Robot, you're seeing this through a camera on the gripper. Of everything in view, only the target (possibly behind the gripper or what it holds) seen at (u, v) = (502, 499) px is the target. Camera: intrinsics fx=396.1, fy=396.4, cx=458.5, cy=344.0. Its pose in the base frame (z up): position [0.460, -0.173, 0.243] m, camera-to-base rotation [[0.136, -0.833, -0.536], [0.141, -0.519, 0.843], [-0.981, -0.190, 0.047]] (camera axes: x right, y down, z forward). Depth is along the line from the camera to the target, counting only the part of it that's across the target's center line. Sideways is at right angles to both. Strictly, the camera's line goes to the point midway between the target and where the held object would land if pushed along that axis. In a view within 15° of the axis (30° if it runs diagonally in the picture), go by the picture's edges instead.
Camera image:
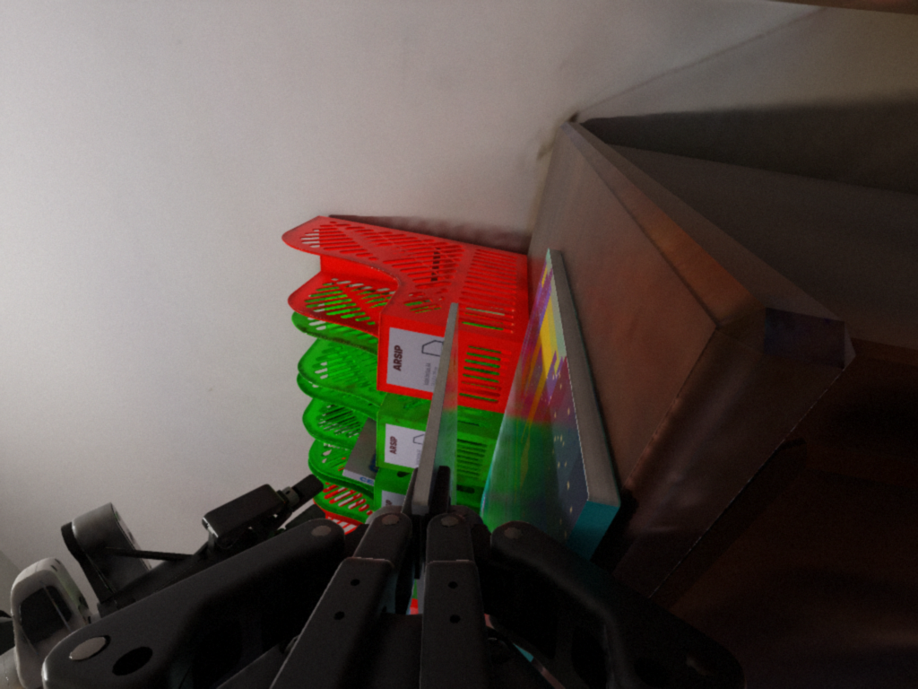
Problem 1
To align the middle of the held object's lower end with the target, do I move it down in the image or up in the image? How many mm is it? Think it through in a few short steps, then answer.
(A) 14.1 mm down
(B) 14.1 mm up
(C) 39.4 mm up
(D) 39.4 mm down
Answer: Leading end at (449, 512), target at (502, 499)
Gap along the axis ≈ 31.3 mm
Pushed straight on, it lands at (498, 523)
Its miss has a component of 24.2 px down in the image
Scale that way ≈ 1.72 px/mm
Offset = 24.2 / 1.72 = 14.1 mm
Answer: B
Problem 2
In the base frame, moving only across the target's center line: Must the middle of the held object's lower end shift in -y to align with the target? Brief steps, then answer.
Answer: Move down in the image ≈ -14.1 mm, along [-0.59, -0.81, 0.00]
Move away from the camera ≈ 1.8 mm, along [-0.81, 0.59, 0.00]
y: -14.1 × -0.81 + 1.8 × 0.59 = 12.5 mm
Answer: No
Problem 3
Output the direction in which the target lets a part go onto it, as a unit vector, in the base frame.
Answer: [0.00, 0.00, -1.00]
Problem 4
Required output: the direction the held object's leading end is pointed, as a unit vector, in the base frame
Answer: [0.13, 0.09, -0.99]
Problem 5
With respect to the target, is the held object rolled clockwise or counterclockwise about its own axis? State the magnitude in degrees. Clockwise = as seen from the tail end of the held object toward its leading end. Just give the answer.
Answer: Counterclockwise, 5°
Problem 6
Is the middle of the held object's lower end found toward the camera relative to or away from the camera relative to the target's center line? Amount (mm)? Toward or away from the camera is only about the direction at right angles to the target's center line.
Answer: Unclear from this view: somewhere between 15.0 mm toward and 6.0 mm away. I'd look again from closer, or from another side.
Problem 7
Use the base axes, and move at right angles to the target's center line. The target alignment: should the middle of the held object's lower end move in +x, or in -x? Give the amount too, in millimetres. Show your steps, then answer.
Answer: Move down in the image ≈ -14.1 mm, along [-0.59, -0.81, 0.00]
Move away from the camera ≈ 1.8 mm, along [-0.81, 0.59, 0.00]
x: -14.1 × -0.59 + 1.8 × -0.81 = 6.9 mm
Answer: +x, 6.9 mm
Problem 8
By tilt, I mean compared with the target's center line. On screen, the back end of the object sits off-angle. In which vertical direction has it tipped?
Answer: Down
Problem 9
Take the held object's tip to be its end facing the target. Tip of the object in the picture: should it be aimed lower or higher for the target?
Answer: lower
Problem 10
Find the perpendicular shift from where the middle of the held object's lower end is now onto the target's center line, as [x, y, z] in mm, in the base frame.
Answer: [6.9, 12.4, 0.0]
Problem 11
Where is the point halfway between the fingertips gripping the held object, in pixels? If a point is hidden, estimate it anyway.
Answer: (431, 490)
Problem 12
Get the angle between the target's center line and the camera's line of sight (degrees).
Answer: 83°
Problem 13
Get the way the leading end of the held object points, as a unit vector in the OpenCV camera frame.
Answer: [1.00, 0.03, -0.04]
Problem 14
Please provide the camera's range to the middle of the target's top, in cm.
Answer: 27.2 cm
